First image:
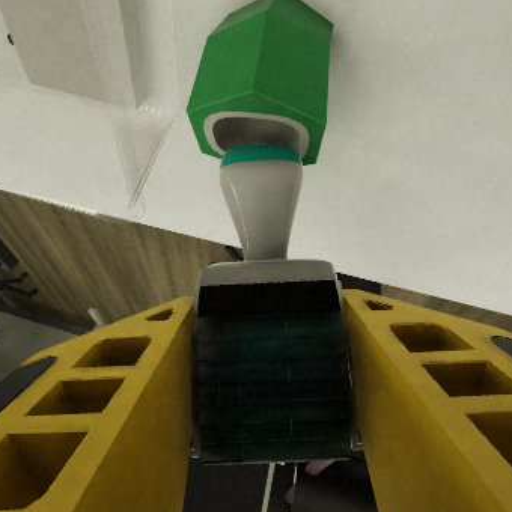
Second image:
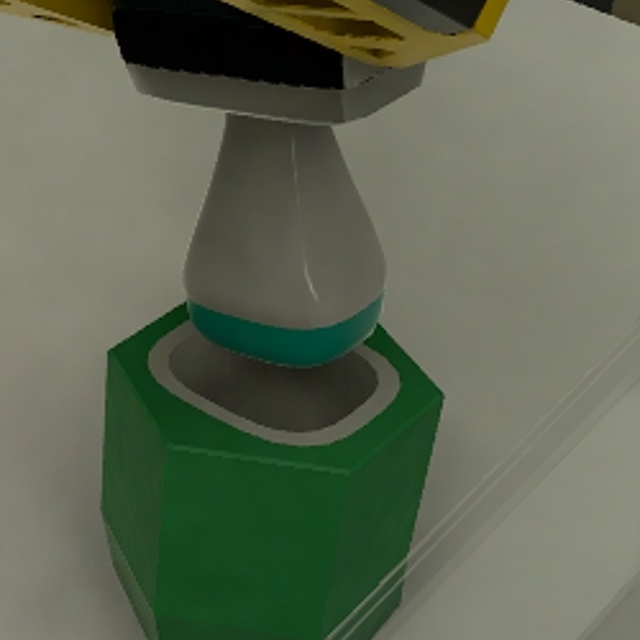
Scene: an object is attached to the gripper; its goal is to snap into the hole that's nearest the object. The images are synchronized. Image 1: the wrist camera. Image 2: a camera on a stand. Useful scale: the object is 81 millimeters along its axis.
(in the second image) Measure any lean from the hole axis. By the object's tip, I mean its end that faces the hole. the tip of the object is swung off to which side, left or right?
right
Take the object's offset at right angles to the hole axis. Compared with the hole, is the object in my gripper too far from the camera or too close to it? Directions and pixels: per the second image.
It's too far from the camera.
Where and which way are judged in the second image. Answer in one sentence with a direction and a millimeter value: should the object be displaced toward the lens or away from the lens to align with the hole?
It should be displaced 5 mm toward the lens.
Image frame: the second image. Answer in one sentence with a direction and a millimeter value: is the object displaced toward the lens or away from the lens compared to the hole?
It is displaced 5 mm away from the lens.
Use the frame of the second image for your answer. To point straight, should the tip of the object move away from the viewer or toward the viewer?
away
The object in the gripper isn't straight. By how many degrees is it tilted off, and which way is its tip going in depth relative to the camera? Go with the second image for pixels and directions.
4.8°, tip toward the camera
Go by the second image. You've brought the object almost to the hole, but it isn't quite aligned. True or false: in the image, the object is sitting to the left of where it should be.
False
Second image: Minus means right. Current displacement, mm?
-1 mm
